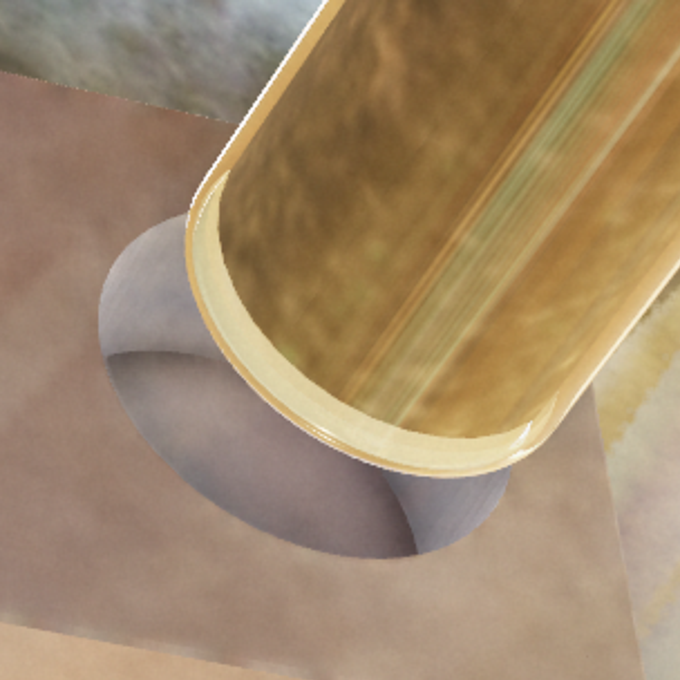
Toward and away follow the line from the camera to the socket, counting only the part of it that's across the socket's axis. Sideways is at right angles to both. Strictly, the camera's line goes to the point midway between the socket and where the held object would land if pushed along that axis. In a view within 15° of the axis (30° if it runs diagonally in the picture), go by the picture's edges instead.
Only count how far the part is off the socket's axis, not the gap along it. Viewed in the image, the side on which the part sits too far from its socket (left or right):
Right
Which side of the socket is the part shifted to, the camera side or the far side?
The far side, 7.8 mm.
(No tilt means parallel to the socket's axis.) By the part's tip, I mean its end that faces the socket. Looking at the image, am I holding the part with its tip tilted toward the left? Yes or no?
Yes
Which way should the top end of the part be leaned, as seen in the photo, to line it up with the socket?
Left
